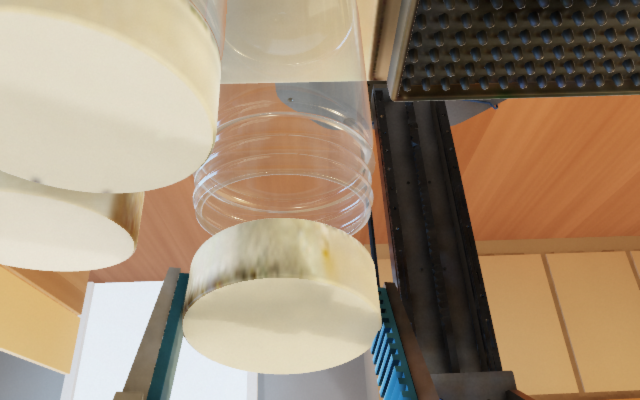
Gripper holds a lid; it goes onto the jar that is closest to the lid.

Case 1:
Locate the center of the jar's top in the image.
(284,217)

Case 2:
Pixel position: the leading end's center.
(283,277)

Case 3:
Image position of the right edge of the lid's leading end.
(374,277)

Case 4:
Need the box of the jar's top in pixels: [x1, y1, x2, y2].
[196, 171, 372, 251]

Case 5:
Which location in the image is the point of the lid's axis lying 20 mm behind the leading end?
(282,331)

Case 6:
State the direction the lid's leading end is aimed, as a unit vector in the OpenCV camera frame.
[-0.03, -0.73, 0.68]

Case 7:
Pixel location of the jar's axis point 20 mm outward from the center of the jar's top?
(284,277)

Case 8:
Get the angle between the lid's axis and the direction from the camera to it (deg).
56°

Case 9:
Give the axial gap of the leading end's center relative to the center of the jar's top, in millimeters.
13.8 mm

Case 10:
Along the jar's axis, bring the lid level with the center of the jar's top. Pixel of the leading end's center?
(283,239)

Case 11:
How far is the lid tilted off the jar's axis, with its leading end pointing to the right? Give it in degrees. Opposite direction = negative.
+2

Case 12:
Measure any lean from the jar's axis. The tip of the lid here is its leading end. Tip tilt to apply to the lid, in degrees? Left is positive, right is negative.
+2°

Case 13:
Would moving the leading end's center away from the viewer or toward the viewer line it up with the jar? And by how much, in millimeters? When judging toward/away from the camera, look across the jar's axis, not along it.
toward, 17.0 mm

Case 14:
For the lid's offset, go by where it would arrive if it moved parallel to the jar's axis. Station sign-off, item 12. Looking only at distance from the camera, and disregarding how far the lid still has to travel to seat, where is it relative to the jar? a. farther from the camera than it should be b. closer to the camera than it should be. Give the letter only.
a

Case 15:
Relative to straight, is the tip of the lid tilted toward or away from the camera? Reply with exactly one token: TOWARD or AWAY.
AWAY

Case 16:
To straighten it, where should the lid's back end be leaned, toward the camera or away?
It should be leaned away from the camera.

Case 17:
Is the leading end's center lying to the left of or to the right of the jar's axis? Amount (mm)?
left, 0.3 mm
